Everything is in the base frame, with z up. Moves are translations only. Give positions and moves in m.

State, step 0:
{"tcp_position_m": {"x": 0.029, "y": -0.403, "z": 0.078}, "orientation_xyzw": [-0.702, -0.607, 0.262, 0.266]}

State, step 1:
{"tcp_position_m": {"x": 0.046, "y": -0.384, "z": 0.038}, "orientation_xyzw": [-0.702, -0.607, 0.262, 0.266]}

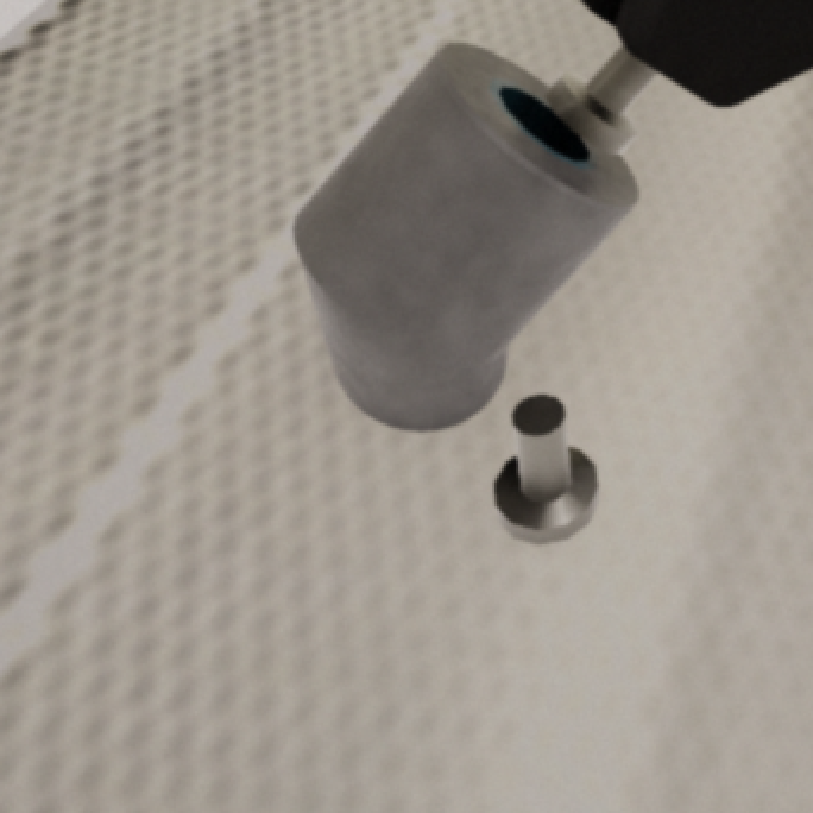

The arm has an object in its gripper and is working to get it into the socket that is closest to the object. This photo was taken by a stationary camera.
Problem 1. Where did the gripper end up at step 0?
{"x": 0.029, "y": -0.403, "z": 0.078}

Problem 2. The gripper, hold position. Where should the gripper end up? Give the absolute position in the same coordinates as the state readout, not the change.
{"x": 0.046, "y": -0.384, "z": 0.038}
